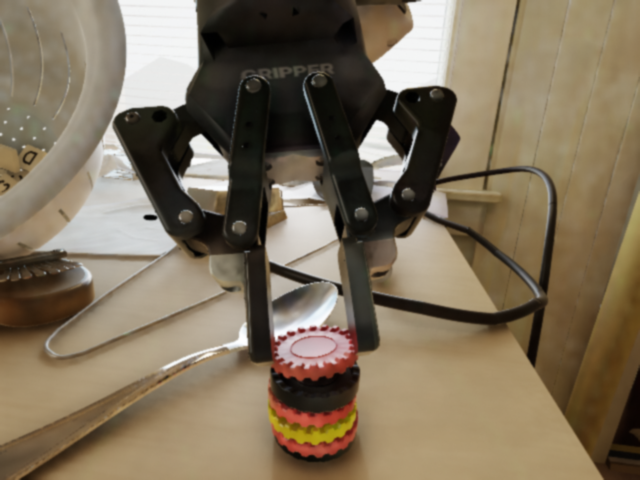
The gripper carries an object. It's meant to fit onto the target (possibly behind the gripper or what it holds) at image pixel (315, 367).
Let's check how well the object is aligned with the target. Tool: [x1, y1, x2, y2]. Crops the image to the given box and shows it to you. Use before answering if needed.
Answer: [220, 280, 410, 470]
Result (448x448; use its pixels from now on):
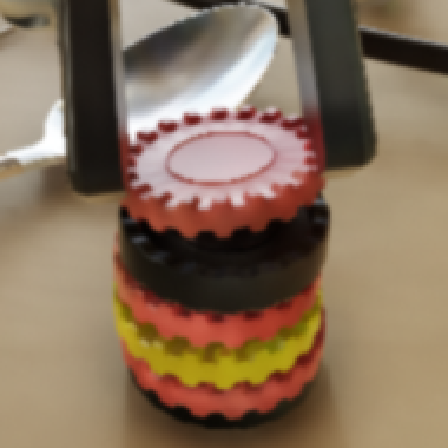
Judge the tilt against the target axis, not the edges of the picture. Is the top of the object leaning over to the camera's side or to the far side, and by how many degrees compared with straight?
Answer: To the far side, 6 degrees.
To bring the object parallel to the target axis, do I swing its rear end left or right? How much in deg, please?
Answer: 7 degrees right
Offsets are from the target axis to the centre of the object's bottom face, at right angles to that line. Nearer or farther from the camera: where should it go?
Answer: nearer
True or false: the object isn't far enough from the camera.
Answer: False
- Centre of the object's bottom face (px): (222, 180)
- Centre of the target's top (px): (225, 205)
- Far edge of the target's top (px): (227, 146)
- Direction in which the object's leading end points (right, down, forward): [0.08, 0.98, 0.20]
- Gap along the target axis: 2.6 mm
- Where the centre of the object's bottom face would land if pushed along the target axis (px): (222, 195)
